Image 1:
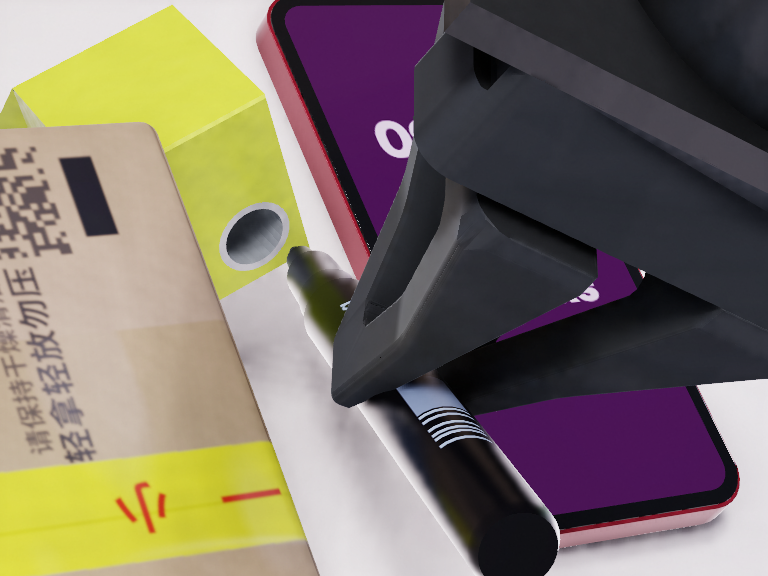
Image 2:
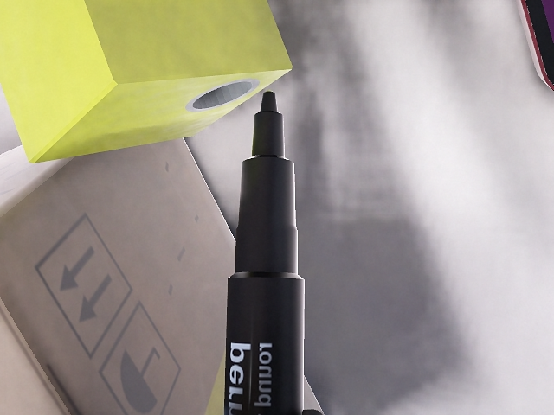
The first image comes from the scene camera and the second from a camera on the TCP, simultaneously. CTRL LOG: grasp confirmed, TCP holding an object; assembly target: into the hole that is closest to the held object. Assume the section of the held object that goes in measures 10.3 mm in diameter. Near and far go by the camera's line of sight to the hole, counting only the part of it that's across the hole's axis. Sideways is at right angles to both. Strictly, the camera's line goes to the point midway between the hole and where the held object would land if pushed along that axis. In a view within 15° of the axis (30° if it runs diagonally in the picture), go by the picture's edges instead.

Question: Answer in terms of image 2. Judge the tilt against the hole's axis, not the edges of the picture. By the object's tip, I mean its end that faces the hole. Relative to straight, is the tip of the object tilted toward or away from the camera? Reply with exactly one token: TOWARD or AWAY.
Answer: AWAY

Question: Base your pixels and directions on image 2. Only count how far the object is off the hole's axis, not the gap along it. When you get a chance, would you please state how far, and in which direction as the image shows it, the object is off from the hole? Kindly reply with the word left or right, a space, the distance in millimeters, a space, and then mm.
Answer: right 8.9 mm

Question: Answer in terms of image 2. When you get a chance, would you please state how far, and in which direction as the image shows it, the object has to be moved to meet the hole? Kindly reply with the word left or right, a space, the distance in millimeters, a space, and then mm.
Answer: left 8.9 mm

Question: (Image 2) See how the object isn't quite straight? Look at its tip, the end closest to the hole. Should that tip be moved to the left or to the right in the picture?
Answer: Left

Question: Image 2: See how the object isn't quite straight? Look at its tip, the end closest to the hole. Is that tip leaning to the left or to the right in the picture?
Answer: Right
